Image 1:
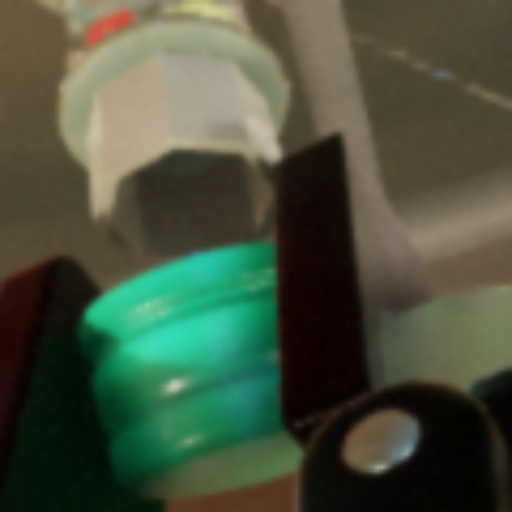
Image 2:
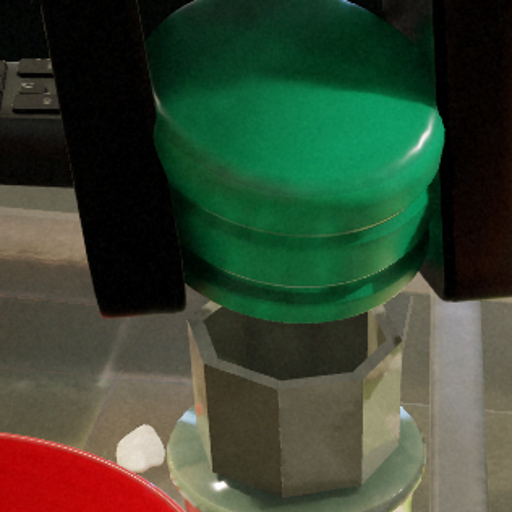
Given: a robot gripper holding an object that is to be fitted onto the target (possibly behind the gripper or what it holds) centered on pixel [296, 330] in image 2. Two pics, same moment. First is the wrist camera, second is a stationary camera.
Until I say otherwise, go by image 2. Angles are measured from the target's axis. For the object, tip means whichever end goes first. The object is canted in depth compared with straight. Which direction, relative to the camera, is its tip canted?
Away from the camera

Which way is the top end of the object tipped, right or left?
It's tipped right.
